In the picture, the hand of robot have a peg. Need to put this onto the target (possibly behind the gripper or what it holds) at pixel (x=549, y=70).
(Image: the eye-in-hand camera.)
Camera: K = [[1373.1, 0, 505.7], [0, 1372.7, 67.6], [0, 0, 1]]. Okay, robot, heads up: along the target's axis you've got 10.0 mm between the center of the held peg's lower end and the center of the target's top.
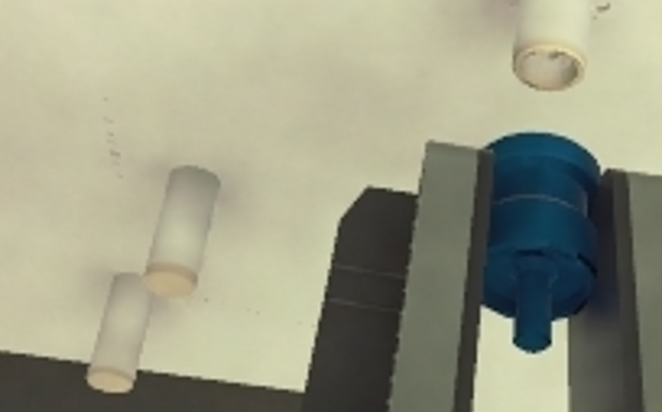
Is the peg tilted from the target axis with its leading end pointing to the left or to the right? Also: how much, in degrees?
Left, 2°
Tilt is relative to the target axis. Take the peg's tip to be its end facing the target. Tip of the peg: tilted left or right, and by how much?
Left by 2°
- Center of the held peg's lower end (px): [536, 171]
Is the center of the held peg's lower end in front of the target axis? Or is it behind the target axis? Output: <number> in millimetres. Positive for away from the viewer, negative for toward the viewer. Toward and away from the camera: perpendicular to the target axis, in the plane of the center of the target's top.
4.7
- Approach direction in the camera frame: [0.07, -0.80, 0.59]
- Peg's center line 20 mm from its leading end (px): [530, 328]
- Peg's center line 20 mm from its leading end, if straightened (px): [523, 344]
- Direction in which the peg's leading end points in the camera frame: [0.04, -0.70, 0.71]
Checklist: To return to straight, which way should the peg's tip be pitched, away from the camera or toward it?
The tip should be pitched 9° toward the camera.
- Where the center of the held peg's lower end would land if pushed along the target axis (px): [541, 95]
